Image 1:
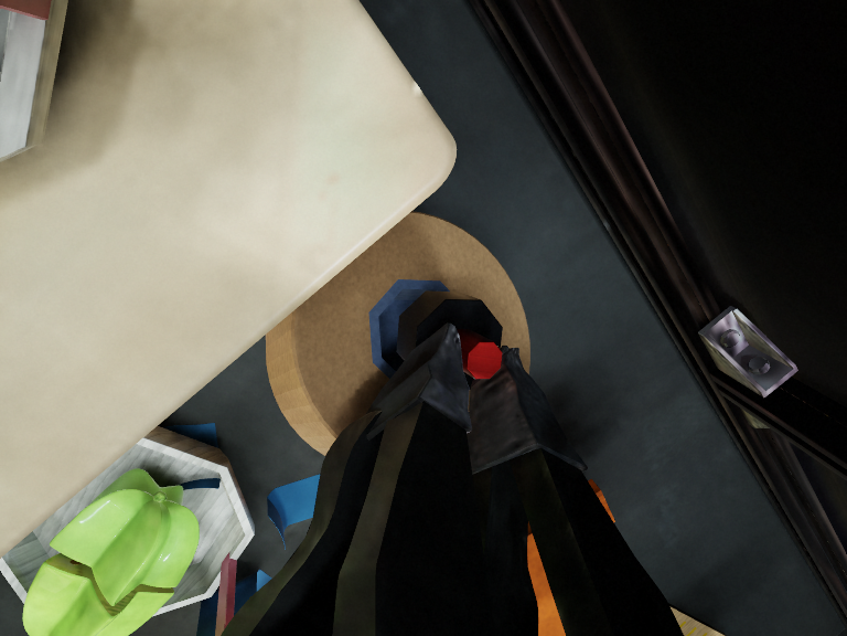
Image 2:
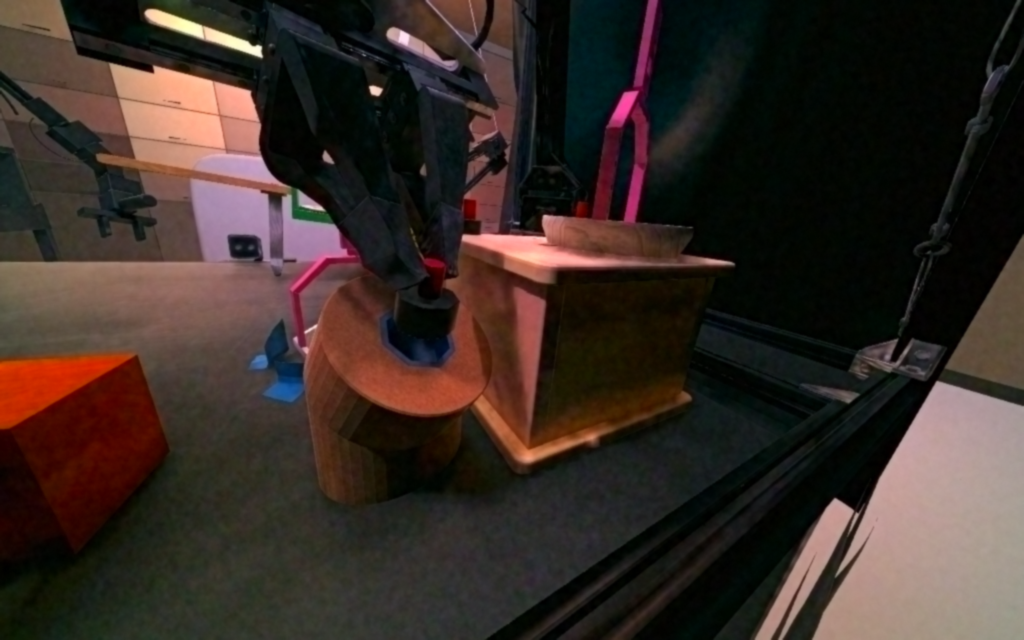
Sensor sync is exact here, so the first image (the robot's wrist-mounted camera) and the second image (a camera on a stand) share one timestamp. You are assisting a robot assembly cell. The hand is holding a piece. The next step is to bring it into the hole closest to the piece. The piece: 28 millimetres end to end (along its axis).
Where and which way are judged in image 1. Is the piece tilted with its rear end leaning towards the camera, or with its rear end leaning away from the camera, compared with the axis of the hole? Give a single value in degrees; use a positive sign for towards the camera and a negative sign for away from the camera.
13

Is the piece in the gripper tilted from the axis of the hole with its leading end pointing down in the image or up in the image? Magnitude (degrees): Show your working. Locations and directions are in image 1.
Leading end at (438, 333)
20 mm back along its center line: (469, 351)
If it were straight, that would be at (477, 319)
The difference has a component of 27.2 px down in the image
At about 4.09 px/mm, that's 27.2 / 4.09 = 6.7 mm
Its rear end leans asin(6.7 / 20) = 20° that way, so its leading end points up in the image
Answer: 20° up

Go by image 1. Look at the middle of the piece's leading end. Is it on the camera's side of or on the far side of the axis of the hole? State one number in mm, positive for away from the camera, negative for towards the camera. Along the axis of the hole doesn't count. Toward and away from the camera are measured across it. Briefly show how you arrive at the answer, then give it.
Image 1: leading end at (438, 333), hole at (424, 336)
Image 2: leading end at (424, 324), hole at (419, 334)
Let g be the gap along the axis, d the offset away from image 1's camera, and s the offset downward in image 1
s ≈ 0.7 mm
In image 1 it looks 3.7 mm out along the axis: 0.49 g + 0.87 d = 3.7
In image 2 it looks 5.0 mm out along the axis: 0.7 g - 0.71 d - 0.06 s = 5.0
Solving: g = 7.3 mm, d = 0.1 mm
Answer: 0.1

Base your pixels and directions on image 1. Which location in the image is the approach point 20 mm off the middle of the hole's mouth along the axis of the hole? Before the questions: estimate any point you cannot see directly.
(460, 323)

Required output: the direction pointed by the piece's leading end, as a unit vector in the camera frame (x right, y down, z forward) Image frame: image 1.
[-0.36, -0.19, 0.92]

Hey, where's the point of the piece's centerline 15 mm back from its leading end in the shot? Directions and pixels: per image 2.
(429, 293)

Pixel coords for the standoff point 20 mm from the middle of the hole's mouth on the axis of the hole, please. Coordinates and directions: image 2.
(438, 306)

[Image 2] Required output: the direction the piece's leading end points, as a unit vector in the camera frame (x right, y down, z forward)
[-0.25, 0.87, 0.43]

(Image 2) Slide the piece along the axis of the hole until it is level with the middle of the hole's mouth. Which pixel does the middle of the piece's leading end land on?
(417, 334)

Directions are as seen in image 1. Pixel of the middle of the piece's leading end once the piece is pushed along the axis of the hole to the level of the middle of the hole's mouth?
(426, 338)

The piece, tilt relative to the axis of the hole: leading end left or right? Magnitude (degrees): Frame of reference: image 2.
20° right

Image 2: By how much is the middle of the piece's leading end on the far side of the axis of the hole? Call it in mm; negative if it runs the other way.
-0.2

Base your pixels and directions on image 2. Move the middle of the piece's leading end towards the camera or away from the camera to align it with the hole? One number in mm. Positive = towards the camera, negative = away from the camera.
-0.2
